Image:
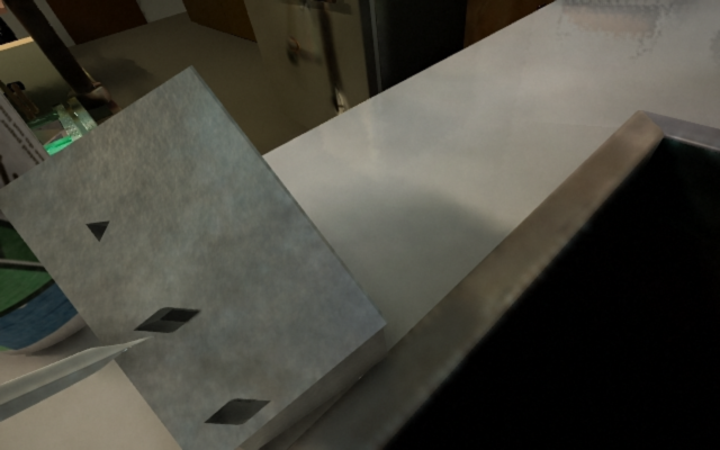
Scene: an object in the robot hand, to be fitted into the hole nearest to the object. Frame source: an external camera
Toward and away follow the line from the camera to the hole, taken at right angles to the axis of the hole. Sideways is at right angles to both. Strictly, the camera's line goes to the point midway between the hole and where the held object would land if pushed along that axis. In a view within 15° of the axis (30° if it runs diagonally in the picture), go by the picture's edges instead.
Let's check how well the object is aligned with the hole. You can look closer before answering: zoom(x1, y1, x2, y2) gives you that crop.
zoom(20, 220, 250, 450)
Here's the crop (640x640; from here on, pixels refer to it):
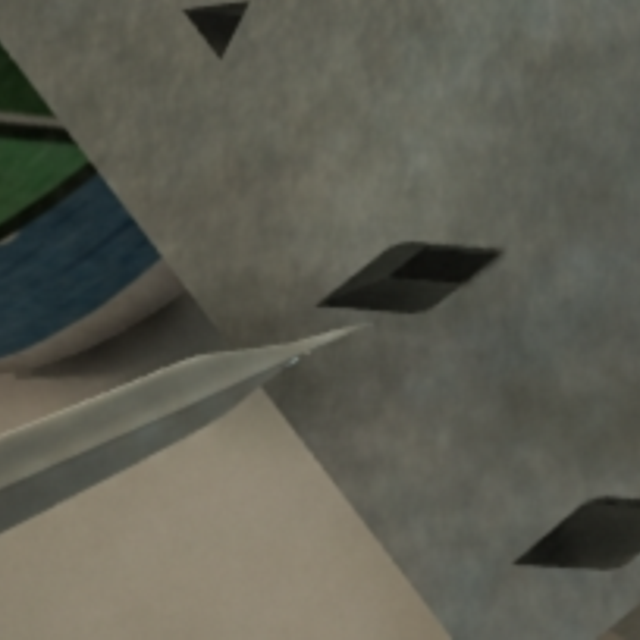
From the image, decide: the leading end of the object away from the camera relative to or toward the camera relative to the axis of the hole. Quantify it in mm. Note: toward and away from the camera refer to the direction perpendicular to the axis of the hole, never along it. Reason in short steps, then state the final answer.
Leading end at (282, 351), hole at (411, 277)
Gap along the axis ≈ 5.8 mm
Pushed straight in, it lands at (329, 330)
Its miss has a component of 96.0 px away from the camera
Scale that way ≈ 13.6 px/mm
Offset = 96.0 / 13.6 = 7.1 mm
Answer: Away, 7.1 mm
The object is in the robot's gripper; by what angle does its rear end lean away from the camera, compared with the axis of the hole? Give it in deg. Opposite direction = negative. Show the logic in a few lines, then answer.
Leading end at (282, 351)
10 mm back along its center line: (177, 398)
If it were straight, that would be at (179, 398)
The difference has a component of 2.1 px away from the camera
At about 17.91 px/mm, that's 2.1 / 17.91 = 0.1 mm
Its rear end leans asin(0.1 / 10) = 1° that way, so its leading end points toward the camera
Answer: 1
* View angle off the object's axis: 33°
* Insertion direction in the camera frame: [-0.09, 0.08, 0.99]
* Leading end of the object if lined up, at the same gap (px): (372, 293)
